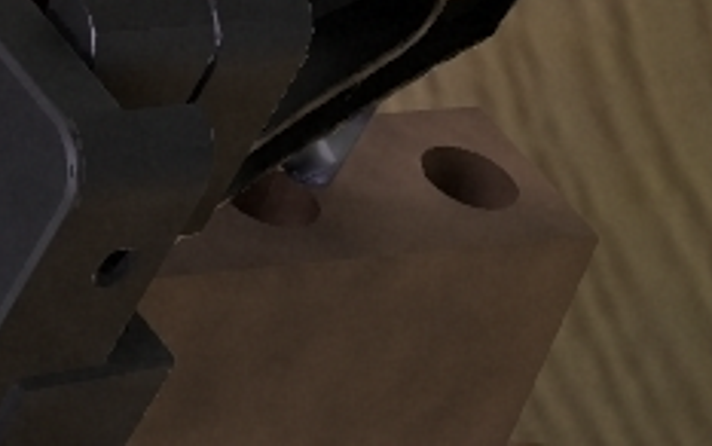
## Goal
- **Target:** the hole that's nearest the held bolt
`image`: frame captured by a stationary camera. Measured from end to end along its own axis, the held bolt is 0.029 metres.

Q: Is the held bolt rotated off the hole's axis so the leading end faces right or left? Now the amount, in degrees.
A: left, 7°

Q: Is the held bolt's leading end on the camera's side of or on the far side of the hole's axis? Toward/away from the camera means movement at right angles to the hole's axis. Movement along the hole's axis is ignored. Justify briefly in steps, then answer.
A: Leading end at (303, 170), hole at (268, 194)
Gap along the axis ≈ 2.3 mm
Pushed straight in, it lands at (295, 190)
Its miss has a component of 13.7 px away from the camera
Scale that way ≈ 5.74 px/mm
Offset = 13.7 / 5.74 = 2.4 mm
Answer: far side

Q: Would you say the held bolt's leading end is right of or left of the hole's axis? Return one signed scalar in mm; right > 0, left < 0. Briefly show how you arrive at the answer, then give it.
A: Leading end at (303, 170), hole at (268, 194)
Gap along the axis ≈ 2.3 mm
Pushed straight in, it lands at (295, 190)
Its miss has a component of 23.0 px right
Scale that way ≈ 11.31 px/mm
Offset = 23.0 / 11.31 = 2.0 mm
Answer: 2.0

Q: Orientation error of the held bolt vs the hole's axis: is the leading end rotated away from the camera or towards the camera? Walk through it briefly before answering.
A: If it were straight, the held bolt would be seen about 60° from end-on
It's seen about 54° from end-on
Its rear end leans 60 - 54 = 6° towards the camera, so its leading end points away from the camera
Answer: away

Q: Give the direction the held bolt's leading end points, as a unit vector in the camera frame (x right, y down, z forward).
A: [-0.44, 0.73, 0.52]
